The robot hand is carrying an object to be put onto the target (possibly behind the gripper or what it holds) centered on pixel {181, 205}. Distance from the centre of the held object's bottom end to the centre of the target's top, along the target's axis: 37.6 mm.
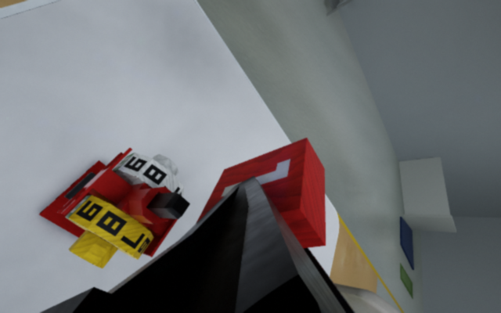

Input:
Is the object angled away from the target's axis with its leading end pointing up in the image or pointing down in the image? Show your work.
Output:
Leading end at (221, 209)
30 mm back along its center line: (274, 195)
If it were straight, that would be at (269, 210)
The difference has a component of 15.4 px up in the image
At about 2.5 px/mm, that's 15.4 / 2.5 = 6.2 mm
Its back end leans asin(6.2 / 30) = 12° that way, so its leading end points down in the image
Answer: Down
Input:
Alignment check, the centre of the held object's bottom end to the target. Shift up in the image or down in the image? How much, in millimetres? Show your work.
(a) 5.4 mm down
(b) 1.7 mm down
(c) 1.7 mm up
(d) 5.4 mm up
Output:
Leading end at (221, 209), target at (181, 205)
Gap along the axis ≈ 37.6 mm
Pushed straight on, it lands at (182, 208)
Its miss has a component of 2.9 px down in the image
Scale that way ≈ 1.71 px/mm
Offset = 2.9 / 1.71 = 1.7 mm
Answer: c
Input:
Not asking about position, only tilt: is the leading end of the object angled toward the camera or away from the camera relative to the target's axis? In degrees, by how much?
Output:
Toward, 10 deg
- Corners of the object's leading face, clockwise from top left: (224, 169), (243, 192), (218, 258), (190, 232)
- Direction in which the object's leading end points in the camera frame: [-0.80, 0.32, 0.50]
